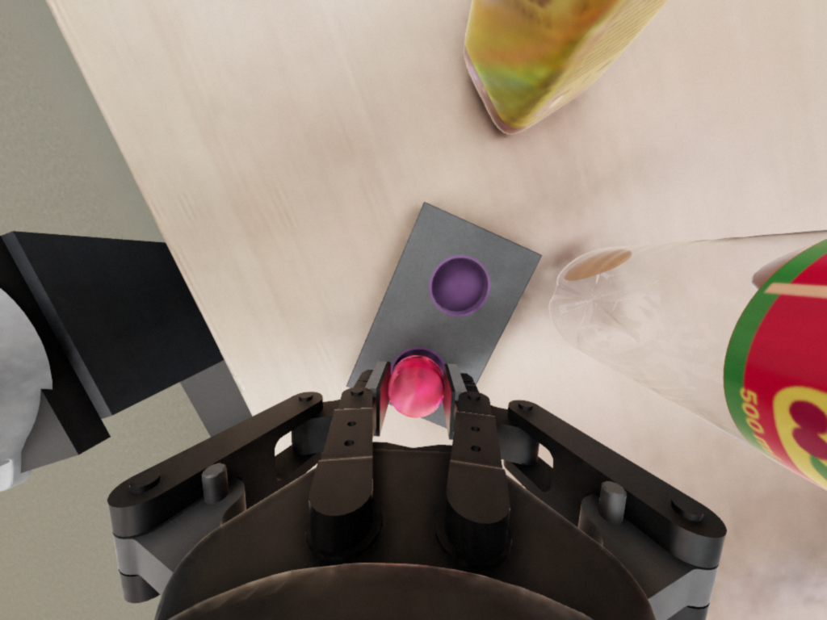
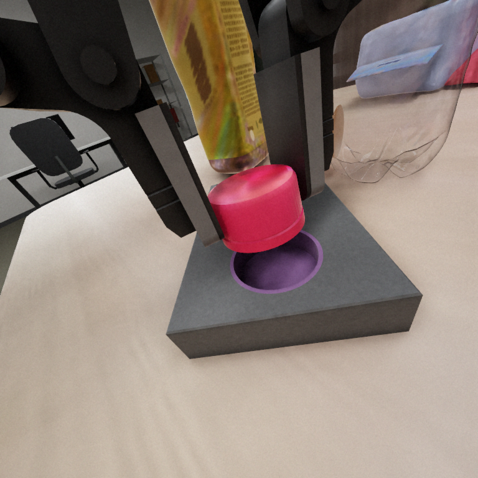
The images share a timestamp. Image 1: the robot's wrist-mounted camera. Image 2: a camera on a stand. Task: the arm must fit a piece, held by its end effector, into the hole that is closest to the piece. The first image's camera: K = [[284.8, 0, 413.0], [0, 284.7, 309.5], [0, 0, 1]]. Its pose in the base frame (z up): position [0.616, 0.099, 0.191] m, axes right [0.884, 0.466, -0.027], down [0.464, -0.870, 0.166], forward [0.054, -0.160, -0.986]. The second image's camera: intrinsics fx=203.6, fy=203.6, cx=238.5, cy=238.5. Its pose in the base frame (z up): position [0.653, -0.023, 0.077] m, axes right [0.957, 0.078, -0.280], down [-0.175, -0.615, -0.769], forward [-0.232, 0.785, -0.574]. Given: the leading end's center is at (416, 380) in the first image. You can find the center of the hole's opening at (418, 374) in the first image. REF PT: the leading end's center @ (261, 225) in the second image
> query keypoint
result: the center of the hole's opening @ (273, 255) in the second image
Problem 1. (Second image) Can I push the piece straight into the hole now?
No. Swing the piece's rear end 3° toward the viewer, pivoting on its leading end. Move the piece 1.4 mm to the right and 1.7 mm toward the viewer. Then slide it straight in.

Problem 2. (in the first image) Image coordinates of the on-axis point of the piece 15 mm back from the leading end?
(416, 391)

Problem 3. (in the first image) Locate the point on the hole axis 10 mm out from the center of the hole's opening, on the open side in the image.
(418, 381)

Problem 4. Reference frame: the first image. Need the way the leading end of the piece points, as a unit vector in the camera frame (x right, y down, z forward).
[0.04, -0.11, 0.99]

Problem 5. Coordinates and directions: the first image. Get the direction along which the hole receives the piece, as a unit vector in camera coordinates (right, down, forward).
[0.03, -0.17, 0.99]

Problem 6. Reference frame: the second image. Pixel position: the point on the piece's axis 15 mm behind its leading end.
(249, 186)

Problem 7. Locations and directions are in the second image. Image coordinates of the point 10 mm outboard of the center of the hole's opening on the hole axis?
(268, 235)

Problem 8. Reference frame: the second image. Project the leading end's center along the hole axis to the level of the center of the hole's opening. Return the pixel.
(269, 253)

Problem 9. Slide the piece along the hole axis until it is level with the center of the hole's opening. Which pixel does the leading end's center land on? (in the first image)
(417, 371)
